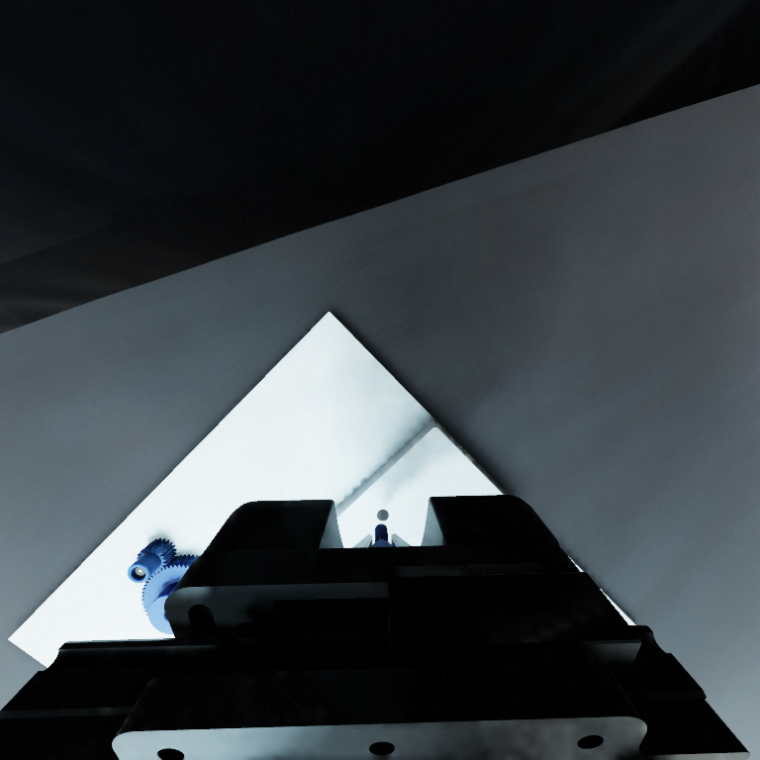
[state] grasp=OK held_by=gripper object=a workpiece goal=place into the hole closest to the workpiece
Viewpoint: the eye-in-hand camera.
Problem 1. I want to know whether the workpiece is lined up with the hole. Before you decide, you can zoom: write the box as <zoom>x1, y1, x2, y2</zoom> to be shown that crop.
<zoom>320, 470, 420, 570</zoom>
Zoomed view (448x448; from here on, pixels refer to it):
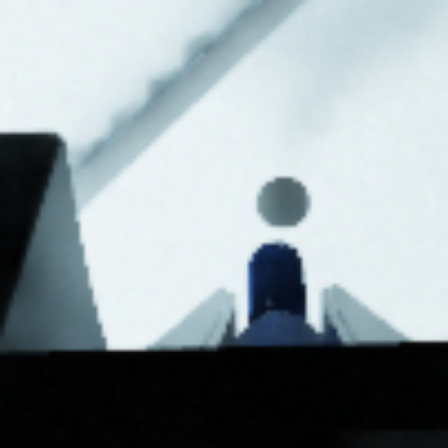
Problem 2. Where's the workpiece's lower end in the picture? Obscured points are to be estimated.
(275, 267)
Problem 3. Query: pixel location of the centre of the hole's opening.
(283, 203)
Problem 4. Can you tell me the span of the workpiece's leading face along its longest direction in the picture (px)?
57 px
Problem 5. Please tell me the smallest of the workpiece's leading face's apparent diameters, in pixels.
55 px
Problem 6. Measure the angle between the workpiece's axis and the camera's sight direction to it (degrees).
30 deg
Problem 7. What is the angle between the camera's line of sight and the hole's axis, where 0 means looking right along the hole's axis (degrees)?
36 deg
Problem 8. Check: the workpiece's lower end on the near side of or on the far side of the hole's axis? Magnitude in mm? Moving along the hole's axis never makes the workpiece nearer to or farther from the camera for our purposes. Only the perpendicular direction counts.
near side, 3.6 mm
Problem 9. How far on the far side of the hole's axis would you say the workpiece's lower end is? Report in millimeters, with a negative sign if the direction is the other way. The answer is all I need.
-3.6
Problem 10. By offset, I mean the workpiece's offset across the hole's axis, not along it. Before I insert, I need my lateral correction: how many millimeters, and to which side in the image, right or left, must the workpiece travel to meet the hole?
1.6 mm, right
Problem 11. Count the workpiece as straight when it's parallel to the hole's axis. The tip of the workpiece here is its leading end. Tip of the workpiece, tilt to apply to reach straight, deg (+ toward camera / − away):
9°
